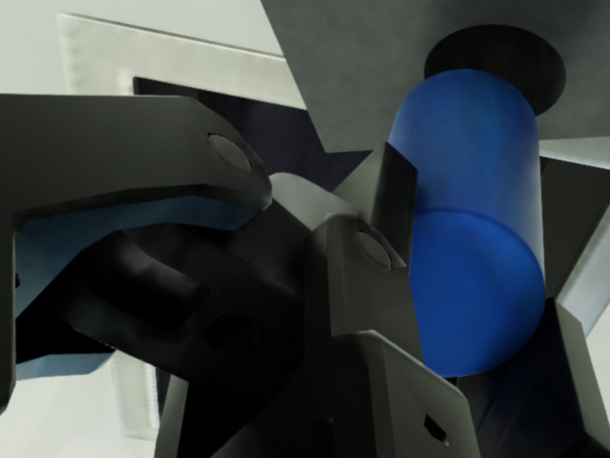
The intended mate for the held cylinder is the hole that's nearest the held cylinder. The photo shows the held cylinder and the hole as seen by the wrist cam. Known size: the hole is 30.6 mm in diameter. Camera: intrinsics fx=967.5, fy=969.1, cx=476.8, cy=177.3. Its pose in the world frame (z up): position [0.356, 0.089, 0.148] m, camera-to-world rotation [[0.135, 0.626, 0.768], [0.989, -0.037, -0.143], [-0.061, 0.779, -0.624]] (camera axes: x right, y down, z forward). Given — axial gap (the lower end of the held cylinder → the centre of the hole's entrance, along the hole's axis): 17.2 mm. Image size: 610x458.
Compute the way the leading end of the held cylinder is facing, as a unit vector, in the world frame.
[0.43, -0.08, -0.90]
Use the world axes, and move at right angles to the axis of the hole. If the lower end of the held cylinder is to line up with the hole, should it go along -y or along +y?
+y
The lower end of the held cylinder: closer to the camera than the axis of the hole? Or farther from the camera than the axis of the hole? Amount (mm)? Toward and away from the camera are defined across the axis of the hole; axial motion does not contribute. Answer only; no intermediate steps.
farther, 0.4 mm
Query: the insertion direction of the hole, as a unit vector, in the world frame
[0.00, 0.00, -1.00]
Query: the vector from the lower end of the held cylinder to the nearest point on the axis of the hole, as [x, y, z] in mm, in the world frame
[0.6, 5.1, 0.0]
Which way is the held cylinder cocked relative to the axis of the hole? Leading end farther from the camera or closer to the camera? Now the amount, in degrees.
farther, 26°
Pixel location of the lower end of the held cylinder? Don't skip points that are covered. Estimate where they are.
(465, 136)
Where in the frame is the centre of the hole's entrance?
(494, 77)
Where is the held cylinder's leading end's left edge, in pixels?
(393, 131)
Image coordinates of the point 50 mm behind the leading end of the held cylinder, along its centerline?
(451, 260)
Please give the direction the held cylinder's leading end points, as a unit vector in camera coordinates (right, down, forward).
[0.03, -0.43, 0.90]
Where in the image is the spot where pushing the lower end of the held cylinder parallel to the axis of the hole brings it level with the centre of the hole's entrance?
(471, 76)
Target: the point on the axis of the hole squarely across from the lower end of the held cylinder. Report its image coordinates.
(490, 137)
